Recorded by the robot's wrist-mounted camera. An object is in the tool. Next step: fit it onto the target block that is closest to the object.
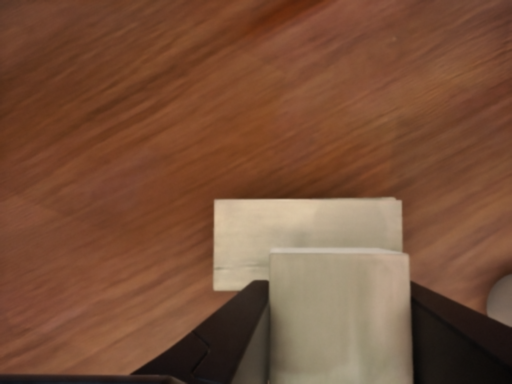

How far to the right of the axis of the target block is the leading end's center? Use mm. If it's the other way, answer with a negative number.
+1.9

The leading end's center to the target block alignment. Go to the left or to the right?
left

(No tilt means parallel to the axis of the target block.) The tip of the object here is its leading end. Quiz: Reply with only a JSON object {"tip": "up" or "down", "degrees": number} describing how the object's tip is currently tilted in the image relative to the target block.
{"tip": "down", "degrees": 2}

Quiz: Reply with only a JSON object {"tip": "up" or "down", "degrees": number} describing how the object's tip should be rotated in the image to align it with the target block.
{"tip": "up", "degrees": 2}

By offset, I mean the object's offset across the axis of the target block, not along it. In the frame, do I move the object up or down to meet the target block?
up

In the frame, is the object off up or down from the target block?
down
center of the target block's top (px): (308, 245)
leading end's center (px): (324, 302)
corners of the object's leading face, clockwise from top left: (269, 247), (379, 247), (381, 358), (270, 357)
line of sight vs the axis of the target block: 8 deg

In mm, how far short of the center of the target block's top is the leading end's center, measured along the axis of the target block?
Hard to tell from nearly end-on: roughly 9 to 24 mm. A side view would help.
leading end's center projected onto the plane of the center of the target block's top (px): (314, 290)
